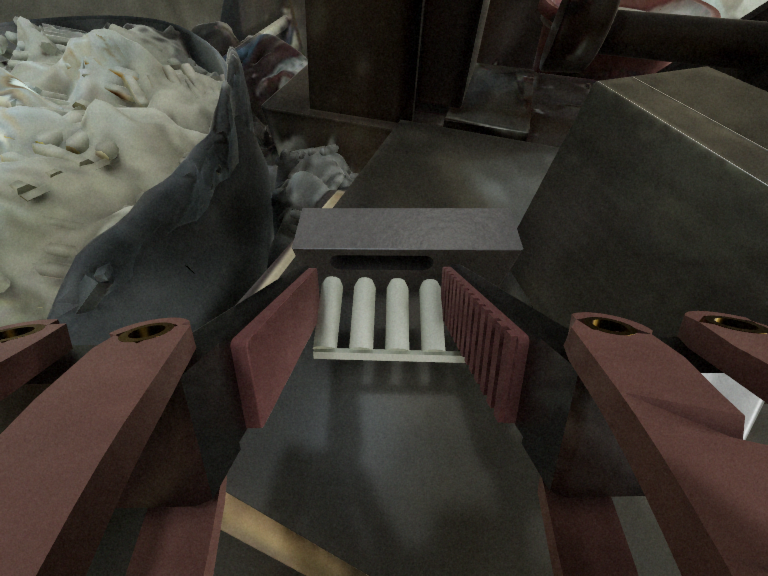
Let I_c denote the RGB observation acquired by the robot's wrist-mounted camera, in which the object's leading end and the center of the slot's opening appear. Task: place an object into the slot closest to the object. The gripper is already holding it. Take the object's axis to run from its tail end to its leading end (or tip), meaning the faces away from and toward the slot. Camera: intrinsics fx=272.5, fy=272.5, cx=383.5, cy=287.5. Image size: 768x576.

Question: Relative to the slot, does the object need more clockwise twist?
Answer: No.

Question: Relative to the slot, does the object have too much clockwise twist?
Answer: Yes.

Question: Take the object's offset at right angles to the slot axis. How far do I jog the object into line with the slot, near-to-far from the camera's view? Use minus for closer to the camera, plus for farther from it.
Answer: +14 mm

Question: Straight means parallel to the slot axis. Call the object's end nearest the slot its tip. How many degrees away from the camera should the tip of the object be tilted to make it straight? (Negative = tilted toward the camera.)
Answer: 6.4°

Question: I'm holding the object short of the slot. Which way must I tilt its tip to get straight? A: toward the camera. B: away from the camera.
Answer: B

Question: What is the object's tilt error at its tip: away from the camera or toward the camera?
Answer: The tip is off by 6.4° toward the camera.
